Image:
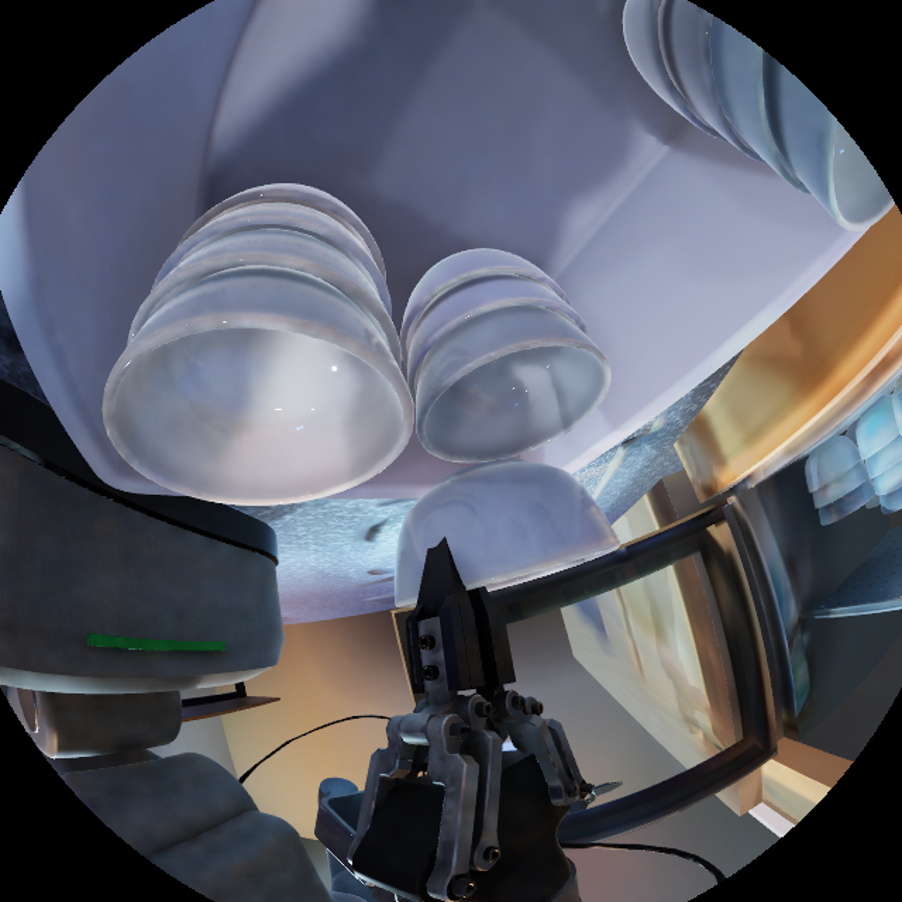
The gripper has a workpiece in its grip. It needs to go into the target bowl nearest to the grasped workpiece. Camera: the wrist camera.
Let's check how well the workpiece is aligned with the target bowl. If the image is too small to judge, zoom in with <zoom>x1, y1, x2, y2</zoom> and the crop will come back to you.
<zoom>210, 190, 670, 650</zoom>
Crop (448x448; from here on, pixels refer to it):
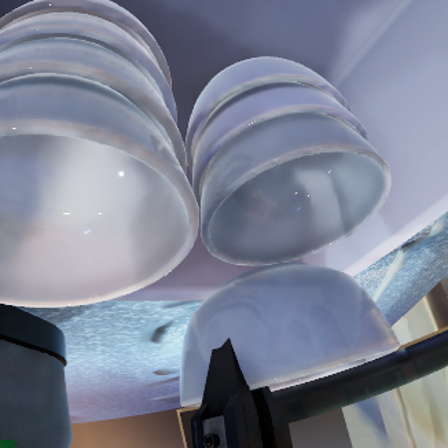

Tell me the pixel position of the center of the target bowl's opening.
(301, 218)

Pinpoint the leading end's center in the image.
(266, 284)

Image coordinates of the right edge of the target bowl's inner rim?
(386, 189)

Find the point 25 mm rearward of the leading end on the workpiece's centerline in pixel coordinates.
(277, 328)

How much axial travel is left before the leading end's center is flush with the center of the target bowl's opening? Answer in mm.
29 mm

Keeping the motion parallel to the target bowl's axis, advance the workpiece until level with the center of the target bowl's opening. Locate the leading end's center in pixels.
(252, 240)

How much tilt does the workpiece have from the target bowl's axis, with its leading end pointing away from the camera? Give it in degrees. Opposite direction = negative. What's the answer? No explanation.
-1

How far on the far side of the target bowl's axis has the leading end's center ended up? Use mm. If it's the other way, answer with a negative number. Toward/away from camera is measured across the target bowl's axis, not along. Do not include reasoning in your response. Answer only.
6

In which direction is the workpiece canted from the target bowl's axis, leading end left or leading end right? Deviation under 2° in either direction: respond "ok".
ok

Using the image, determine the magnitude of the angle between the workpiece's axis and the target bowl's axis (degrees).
2°

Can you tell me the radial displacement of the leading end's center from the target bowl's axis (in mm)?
31 mm
